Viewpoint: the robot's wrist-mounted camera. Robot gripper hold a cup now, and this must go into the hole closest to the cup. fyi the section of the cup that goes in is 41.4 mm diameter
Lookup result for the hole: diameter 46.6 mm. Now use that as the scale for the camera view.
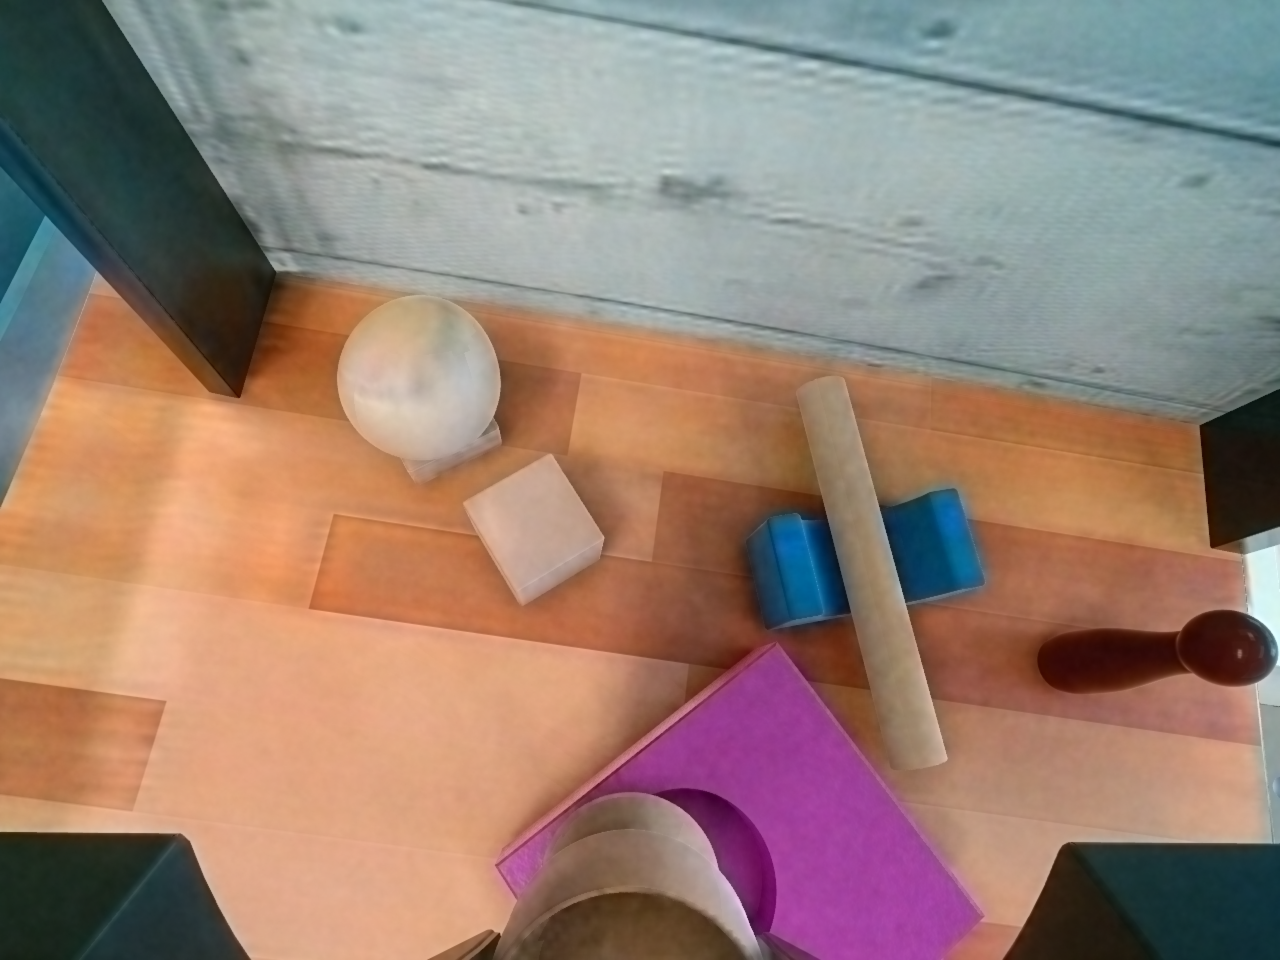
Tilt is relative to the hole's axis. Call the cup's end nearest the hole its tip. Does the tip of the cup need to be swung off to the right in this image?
No.
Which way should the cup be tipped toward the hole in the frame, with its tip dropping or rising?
dropping
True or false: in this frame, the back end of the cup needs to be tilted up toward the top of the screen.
True
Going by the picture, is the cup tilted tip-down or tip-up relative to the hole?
tip-up
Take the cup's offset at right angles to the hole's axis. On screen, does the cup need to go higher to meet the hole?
No
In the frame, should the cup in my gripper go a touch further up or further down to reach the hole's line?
down
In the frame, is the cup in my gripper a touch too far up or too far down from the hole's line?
up
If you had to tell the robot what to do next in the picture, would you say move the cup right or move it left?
I'd say move it right.
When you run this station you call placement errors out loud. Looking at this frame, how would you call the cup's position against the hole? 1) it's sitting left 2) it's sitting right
1
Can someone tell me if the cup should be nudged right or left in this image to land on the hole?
It should be nudged right.
